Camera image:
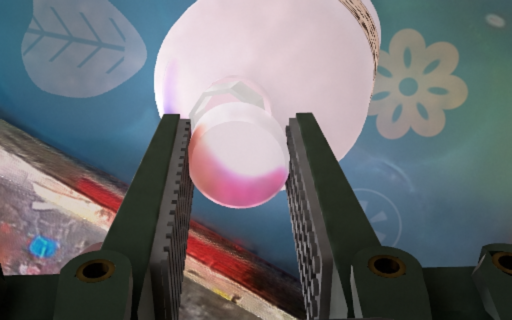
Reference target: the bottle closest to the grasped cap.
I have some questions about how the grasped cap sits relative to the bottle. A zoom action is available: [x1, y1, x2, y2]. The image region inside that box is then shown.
[180, 80, 360, 260]
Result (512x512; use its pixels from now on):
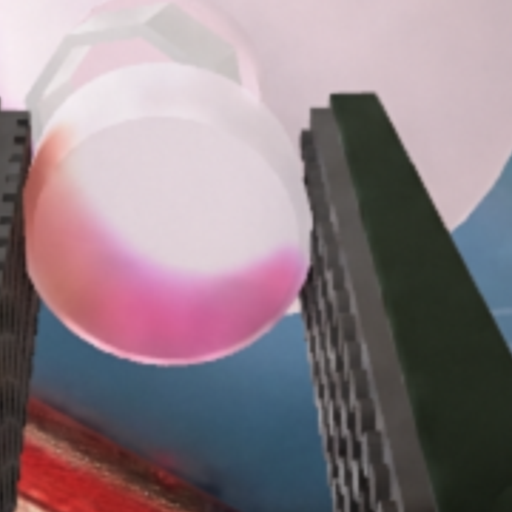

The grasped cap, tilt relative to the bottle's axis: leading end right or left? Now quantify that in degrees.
14° left

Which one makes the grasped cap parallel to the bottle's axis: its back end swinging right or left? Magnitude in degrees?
14° left

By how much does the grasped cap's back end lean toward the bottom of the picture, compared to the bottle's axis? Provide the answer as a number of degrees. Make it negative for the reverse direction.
-1

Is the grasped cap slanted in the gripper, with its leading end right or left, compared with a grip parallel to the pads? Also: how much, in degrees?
0°

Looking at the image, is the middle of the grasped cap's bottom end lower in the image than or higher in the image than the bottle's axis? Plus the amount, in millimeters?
4 mm lower

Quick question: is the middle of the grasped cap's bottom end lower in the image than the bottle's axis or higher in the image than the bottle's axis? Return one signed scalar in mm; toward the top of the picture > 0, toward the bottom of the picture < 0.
-4

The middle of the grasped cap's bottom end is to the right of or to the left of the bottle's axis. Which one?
Right

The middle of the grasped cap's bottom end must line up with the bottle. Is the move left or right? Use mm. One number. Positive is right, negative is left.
-7

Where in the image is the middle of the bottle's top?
(125, 125)

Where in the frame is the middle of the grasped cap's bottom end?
(167, 190)

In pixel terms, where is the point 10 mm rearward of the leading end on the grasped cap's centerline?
(167, 220)

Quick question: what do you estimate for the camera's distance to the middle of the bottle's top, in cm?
17.5 cm

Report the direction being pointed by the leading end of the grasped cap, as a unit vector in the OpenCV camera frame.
[-0.03, -0.30, 0.95]

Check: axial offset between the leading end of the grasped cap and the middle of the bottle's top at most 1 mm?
No

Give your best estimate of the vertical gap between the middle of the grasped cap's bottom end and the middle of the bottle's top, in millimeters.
8

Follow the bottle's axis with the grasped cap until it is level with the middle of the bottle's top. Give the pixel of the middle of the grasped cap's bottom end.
(186, 168)

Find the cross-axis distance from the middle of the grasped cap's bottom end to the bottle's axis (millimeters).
8
